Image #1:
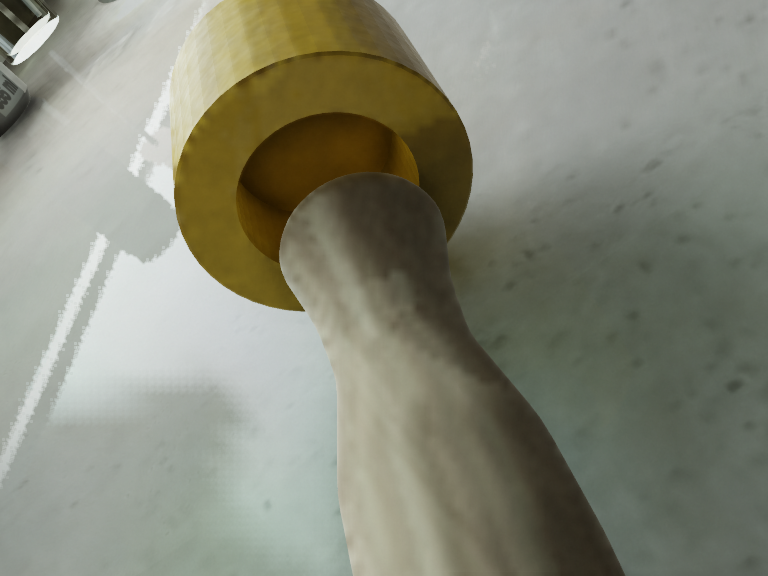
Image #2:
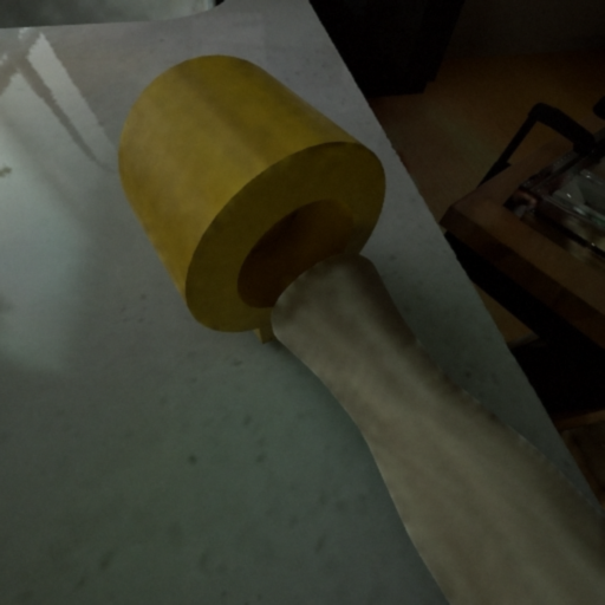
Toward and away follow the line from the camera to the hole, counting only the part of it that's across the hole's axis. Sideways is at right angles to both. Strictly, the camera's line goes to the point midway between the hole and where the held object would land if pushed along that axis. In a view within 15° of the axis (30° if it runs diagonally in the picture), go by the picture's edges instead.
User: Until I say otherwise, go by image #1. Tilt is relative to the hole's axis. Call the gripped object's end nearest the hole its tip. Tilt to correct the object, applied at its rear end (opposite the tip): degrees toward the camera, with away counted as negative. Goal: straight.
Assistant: 4°
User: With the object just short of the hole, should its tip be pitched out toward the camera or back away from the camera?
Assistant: Back away from the camera
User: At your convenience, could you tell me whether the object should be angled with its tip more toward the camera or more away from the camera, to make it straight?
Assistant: Away
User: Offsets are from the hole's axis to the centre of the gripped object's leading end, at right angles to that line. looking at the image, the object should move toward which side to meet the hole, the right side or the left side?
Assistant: the left side
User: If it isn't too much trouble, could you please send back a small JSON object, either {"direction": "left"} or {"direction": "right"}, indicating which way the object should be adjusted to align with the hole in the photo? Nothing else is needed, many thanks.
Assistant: {"direction": "left"}
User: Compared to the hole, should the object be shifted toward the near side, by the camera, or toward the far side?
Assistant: Toward the near side, 6.6 mm.
